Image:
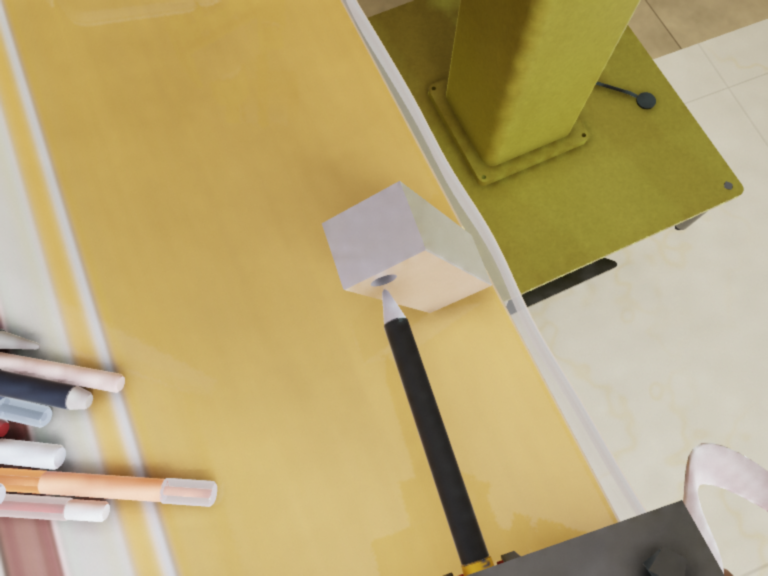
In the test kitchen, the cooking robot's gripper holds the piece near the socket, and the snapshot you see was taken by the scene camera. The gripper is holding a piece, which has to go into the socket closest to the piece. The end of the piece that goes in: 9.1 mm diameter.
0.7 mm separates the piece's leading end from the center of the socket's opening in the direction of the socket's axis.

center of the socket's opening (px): (383, 280)
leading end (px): (384, 289)
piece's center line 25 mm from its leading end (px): (405, 352)
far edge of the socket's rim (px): (385, 284)
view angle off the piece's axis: 69°
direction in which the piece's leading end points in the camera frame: [-0.30, -0.89, 0.35]
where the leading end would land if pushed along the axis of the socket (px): (383, 287)
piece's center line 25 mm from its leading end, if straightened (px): (406, 353)
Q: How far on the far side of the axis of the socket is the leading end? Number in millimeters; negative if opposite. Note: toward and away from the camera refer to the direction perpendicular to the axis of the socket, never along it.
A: 8.3
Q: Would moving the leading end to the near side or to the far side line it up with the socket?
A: near side
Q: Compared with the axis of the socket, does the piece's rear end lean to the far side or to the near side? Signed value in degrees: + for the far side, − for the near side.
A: -4
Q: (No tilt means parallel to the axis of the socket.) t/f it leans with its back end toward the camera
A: true
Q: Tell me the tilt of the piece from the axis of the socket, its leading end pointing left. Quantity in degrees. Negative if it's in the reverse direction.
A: -1
